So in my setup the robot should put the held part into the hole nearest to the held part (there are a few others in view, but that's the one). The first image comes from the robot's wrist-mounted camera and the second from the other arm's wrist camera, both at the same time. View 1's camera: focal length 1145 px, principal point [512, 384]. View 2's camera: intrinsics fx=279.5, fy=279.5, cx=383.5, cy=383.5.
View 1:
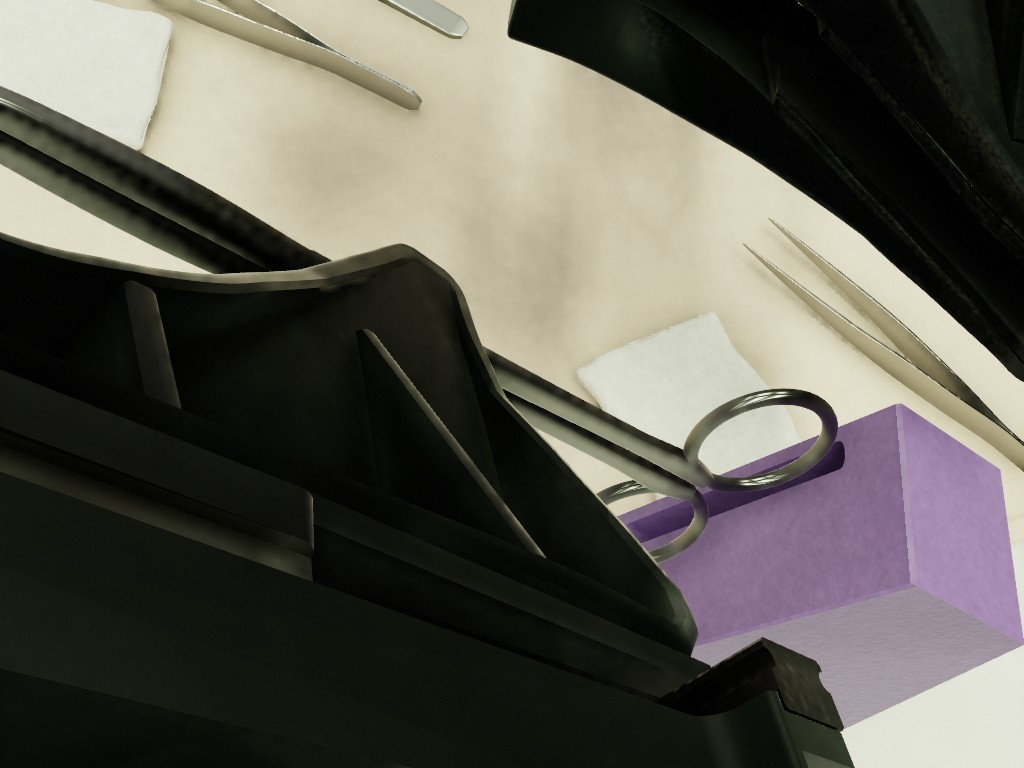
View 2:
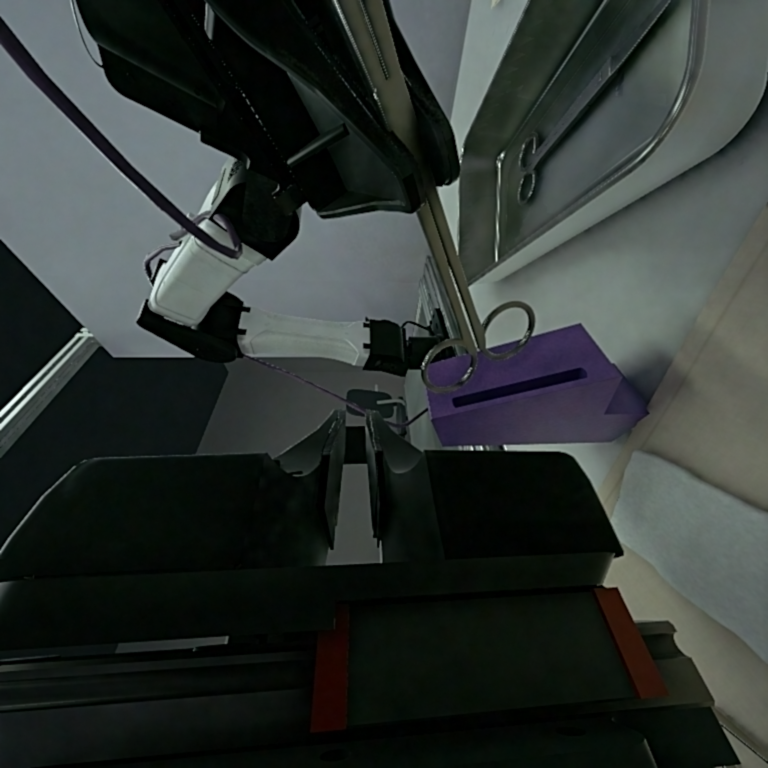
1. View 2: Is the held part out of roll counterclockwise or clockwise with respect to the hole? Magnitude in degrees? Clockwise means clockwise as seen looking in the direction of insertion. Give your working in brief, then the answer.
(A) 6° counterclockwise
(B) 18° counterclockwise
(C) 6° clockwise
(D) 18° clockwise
Across its leading end, its midline runs from [447, 393] to [523, 347]
Matched to the hole, that would run from [443, 385] to [531, 355]
So it's rolled about 18° counterclockwise
Answer: B
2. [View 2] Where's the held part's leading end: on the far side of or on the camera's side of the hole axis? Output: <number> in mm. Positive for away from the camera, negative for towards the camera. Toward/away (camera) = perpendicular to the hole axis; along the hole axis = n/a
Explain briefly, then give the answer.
View 2: leading end at [485, 371], hole at [515, 388]
View 1: leading end at [741, 509], hole at [723, 499]
Let g be the gap along the axis, d the offset away from view 2's camera, and s the offset to the right in view 2
s ≈ -13.4 mm
In view 2 it looks 8.2 mm out along the axis: 0.57 g + 0.82 d + 0.07 s = 8.2
In view 1 it looks -4.0 mm out along the axis: 0.75 g - 0.26 d + 0.61 s = -4.0
Solving: g = 7.6 mm, d = 5.9 mm
Answer: +5.9
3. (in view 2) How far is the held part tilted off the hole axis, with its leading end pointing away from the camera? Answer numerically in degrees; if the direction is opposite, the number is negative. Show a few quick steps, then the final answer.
Leading end at [485, 371]
50 mm back along its center line: [455, 285]
If it were straight, that would be at [475, 286]
The difference has a component of 5.9 px away from the camera
At about 1.69 px/mm, that's 5.9 / 1.69 = 3.5 mm
Its tail end leans asin(3.5 / 50) = 4° that way, so its leading end points towards the camera
Answer: -4
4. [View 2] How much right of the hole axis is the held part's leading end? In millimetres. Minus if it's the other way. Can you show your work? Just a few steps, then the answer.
Leading end at [485, 371], hole at [515, 388]
Gap along the axis ≈ 7.5 mm
Pushed straight in, it lands at [486, 380]
Its miss has a component of 29.2 px left
Scale that way ≈ 2.17 px/mm
Offset = 29.2 / 2.17 = 13.5 mm
Answer: -13.5
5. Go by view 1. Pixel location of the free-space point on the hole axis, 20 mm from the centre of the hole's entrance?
[656, 463]
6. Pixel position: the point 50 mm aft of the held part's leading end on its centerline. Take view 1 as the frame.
[574, 422]
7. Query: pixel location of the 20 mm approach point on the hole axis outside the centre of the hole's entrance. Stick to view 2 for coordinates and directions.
[516, 362]
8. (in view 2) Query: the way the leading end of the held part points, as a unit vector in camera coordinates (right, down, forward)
[0.46, 0.62, 0.64]
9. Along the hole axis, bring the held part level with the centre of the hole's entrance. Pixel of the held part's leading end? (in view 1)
[767, 522]
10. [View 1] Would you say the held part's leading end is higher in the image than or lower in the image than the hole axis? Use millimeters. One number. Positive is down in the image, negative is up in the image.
+0.1
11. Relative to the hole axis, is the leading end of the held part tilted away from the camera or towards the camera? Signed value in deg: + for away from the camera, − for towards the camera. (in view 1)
+10
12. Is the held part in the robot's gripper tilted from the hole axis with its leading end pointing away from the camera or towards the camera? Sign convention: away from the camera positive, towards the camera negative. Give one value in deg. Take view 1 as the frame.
+10
